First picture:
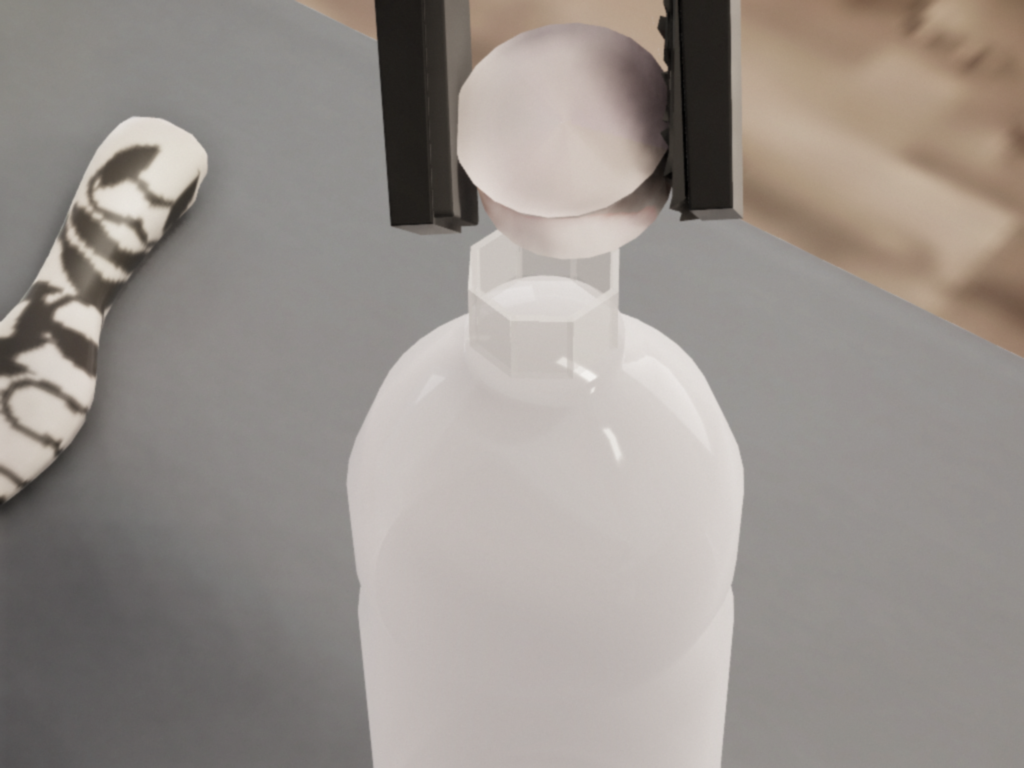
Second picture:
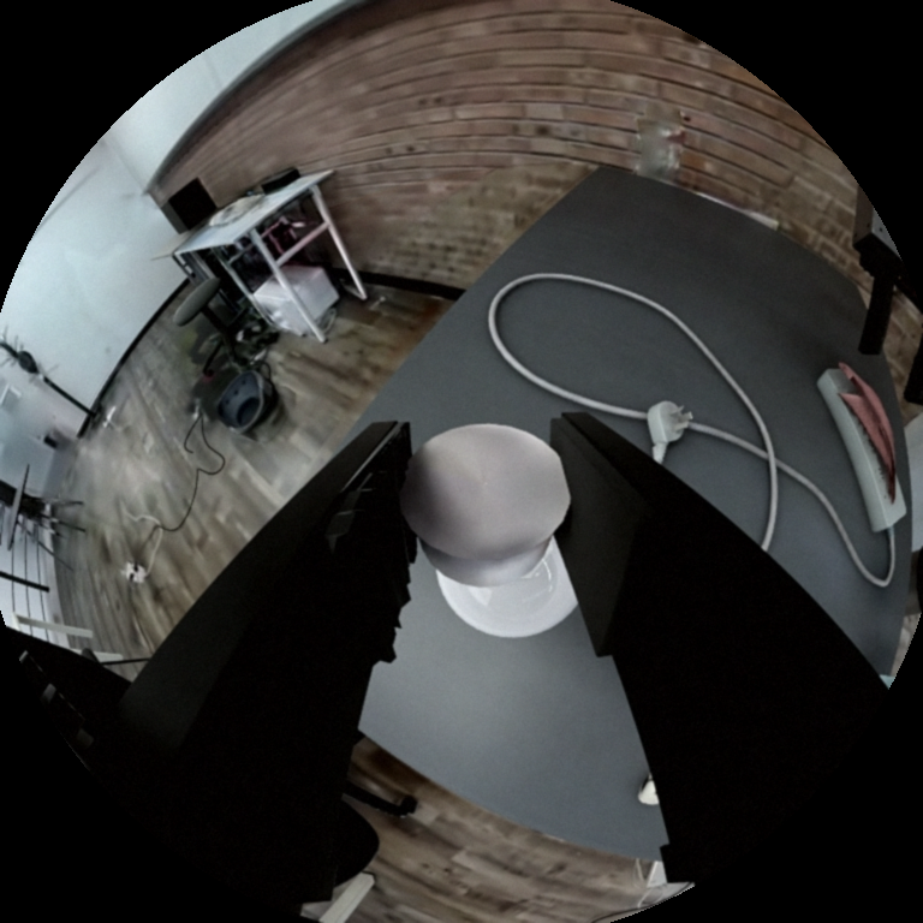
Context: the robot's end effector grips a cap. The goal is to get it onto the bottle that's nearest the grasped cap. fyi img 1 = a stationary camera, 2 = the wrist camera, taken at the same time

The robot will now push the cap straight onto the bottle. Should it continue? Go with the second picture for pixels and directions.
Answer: Not yet. Tilt the cap's back end 6° left and 19° down in the image, pivoting on its lower end. Move the cap 5 mm right. Then push it straight on.
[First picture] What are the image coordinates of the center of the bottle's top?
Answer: (544, 269)
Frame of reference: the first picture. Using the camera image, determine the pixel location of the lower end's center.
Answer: (576, 171)
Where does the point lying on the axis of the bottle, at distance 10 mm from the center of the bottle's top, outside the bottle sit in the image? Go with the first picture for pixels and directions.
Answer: (543, 224)
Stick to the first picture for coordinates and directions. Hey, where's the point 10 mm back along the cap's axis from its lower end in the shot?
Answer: (568, 139)
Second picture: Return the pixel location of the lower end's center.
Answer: (485, 525)
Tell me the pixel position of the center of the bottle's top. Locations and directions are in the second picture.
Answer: (509, 538)
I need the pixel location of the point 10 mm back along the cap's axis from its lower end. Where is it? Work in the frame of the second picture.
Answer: (484, 500)
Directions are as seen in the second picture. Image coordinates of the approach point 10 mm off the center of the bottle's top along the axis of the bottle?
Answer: (508, 531)
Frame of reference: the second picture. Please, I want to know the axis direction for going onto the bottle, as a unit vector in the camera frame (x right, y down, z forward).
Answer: [0.17, 0.40, 0.90]
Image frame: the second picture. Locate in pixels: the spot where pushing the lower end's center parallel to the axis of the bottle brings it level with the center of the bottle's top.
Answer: (492, 541)
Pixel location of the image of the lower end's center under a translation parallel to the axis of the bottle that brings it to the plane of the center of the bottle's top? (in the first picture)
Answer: (575, 268)
